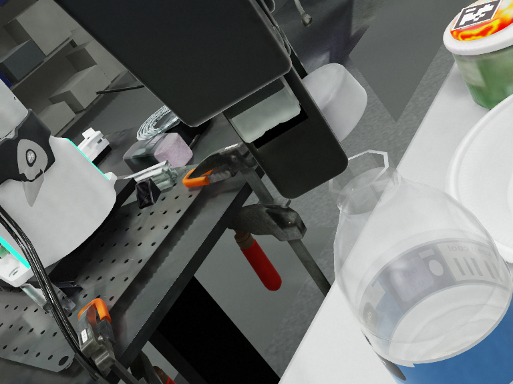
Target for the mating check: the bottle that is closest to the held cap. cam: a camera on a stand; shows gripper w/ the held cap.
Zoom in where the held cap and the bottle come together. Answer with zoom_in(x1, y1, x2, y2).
zoom_in(200, 10, 450, 260)
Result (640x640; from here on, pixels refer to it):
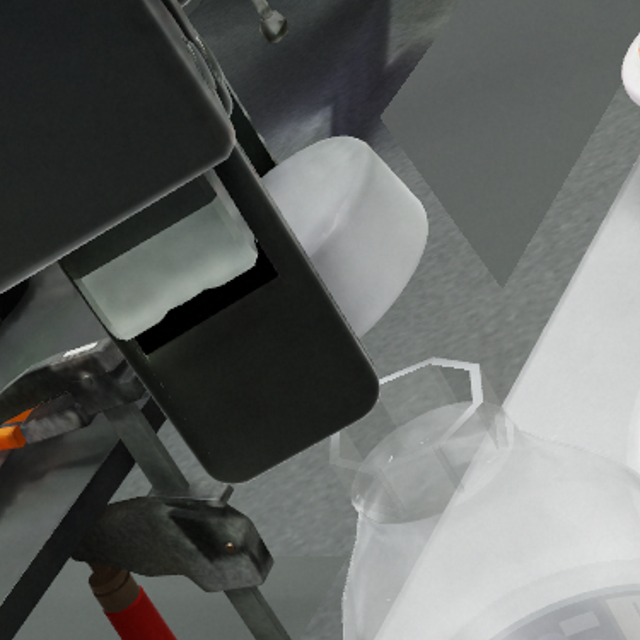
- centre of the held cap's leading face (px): (332, 293)
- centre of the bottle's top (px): (404, 414)
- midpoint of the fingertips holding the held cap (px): (278, 367)
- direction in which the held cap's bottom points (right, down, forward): [0.69, 0.60, 0.41]
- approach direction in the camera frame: [0.51, 0.73, 0.46]
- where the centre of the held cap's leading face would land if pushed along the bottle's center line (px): (435, 469)
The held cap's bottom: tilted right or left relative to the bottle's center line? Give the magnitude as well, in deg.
right, 12.6 degrees
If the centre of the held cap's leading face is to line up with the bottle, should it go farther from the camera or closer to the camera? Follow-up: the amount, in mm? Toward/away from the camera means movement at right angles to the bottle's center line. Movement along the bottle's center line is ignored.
farther, 15.7 mm
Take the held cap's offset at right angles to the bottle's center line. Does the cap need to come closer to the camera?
No.
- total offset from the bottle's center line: 15.7 mm
